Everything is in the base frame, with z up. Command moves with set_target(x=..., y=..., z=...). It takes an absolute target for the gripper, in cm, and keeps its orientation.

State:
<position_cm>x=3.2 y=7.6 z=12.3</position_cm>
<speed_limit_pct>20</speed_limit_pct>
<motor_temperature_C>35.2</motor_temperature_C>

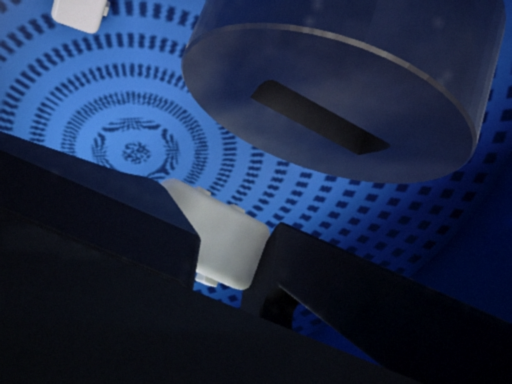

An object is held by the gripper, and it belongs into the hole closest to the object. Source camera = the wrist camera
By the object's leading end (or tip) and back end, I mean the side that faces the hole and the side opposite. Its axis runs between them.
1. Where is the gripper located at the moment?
x=3.2 y=7.6 z=12.3
